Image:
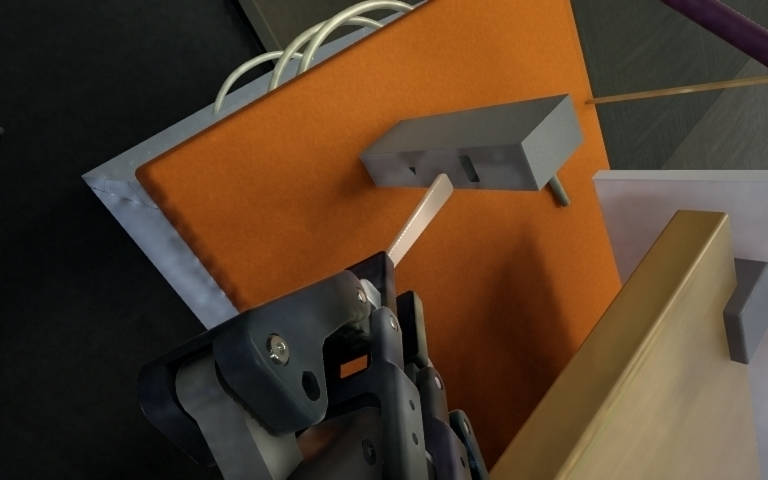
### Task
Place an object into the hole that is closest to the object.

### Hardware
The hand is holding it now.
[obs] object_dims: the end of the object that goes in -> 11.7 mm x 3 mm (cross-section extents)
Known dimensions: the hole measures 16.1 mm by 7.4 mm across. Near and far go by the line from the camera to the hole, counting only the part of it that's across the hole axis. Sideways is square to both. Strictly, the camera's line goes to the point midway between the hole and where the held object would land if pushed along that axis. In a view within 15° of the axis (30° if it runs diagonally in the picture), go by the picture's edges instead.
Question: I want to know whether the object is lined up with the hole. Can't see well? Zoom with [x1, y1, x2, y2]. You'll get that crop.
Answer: [370, 100, 510, 240]
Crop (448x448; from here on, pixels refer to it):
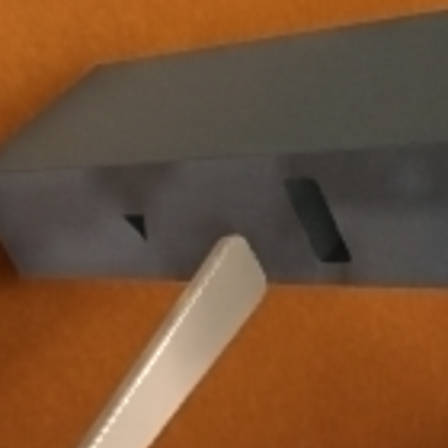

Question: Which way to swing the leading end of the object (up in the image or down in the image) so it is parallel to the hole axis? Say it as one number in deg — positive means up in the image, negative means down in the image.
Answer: -7

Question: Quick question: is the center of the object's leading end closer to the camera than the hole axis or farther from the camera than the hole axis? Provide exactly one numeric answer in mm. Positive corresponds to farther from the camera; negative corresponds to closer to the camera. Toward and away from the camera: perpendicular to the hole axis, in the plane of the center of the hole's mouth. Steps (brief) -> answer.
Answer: Leading end at [249, 257], hole at [317, 221]
Gap along the axis ≈ 11.8 mm
Pushed straight in, it lands at [294, 214]
Its miss has a component of 11.8 px farther from the camera
Scale that way ≈ 3.88 px/mm
Offset = 11.8 / 3.88 = 3.0 mm
=> 3.0

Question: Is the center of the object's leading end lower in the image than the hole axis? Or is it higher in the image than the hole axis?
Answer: higher

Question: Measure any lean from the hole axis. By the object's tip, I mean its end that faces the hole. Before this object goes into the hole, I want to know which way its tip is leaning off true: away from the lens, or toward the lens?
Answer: Away from the lens

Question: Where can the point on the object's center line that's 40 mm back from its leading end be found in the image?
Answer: [125, 427]

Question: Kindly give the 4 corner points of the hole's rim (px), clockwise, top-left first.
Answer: [280, 178], [314, 176], [353, 263], [319, 262]

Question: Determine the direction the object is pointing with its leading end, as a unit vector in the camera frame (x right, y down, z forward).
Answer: [0.51, -0.67, 0.53]

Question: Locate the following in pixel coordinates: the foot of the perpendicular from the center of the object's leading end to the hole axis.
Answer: [272, 264]
